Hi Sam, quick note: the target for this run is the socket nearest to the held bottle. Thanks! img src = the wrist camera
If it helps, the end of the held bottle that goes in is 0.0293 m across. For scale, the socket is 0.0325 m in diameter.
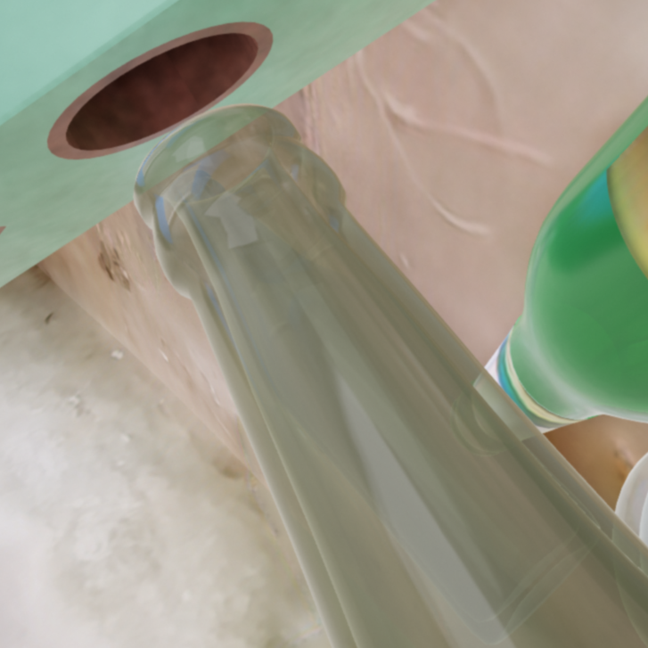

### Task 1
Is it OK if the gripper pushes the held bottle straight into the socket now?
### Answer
Not yet. Swing the held bottle's tail end 20° away from the viewer, pivoting on its leading end. Then push it straight in.
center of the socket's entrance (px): (166, 94)
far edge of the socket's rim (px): (182, 119)
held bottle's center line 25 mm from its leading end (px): (292, 287)
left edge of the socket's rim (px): (71, 146)
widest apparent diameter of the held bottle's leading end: 172 px
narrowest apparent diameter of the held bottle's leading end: 92 px
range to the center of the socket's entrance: 12.2 cm
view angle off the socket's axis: 72°
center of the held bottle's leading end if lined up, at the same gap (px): (209, 162)
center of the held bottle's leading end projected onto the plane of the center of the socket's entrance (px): (170, 91)
